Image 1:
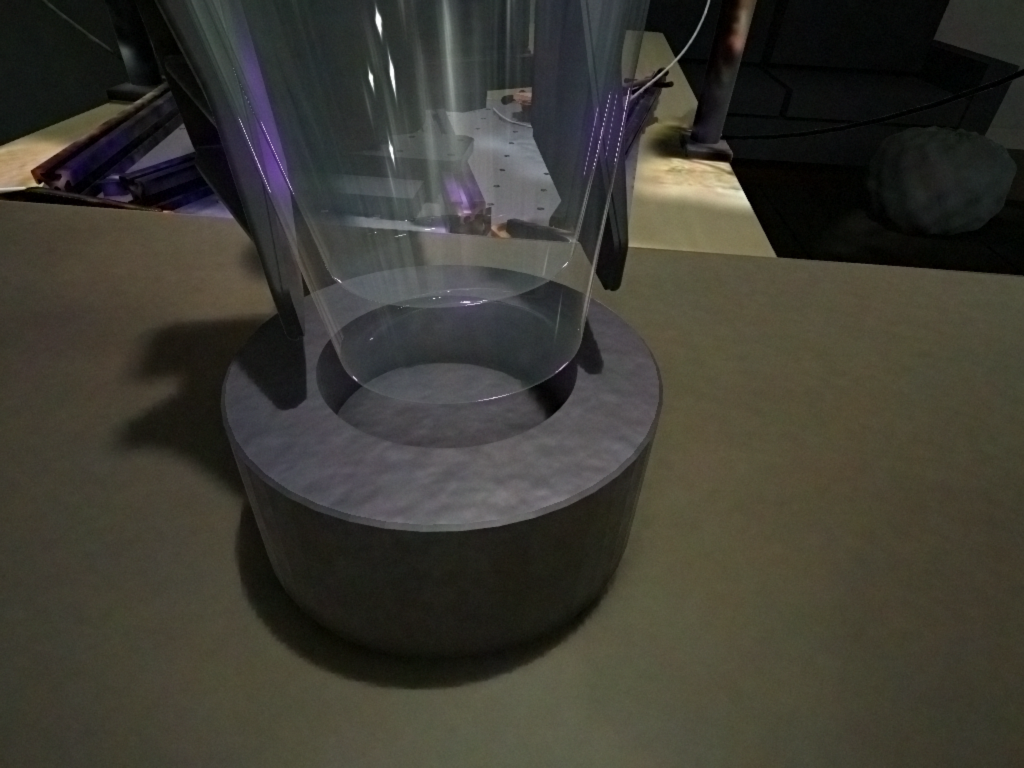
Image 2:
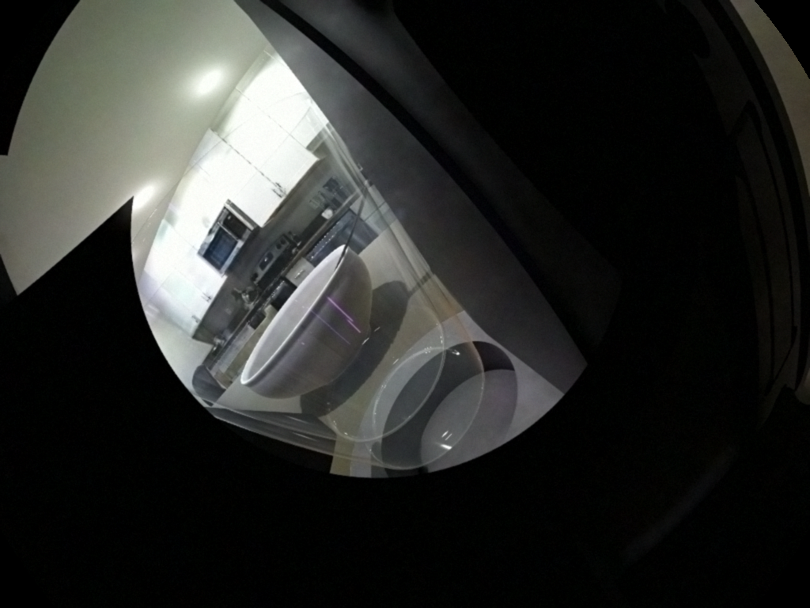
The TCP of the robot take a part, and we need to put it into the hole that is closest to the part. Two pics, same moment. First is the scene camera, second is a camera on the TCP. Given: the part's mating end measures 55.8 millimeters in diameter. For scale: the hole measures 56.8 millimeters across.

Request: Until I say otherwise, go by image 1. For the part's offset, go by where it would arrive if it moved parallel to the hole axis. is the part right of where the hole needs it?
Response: yes
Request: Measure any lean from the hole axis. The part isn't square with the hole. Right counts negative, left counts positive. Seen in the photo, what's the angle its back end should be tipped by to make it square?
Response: -5°
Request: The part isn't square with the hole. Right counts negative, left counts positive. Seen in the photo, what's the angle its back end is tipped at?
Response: 5°
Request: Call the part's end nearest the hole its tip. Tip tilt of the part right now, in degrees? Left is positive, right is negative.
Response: -5°
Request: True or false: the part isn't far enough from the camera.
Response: True
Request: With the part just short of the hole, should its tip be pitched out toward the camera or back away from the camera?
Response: Back away from the camera
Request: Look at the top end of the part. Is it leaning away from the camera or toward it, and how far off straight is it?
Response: Away from the camera, 6 degrees
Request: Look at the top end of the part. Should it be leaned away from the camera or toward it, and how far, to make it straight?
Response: Toward the camera, 6 degrees
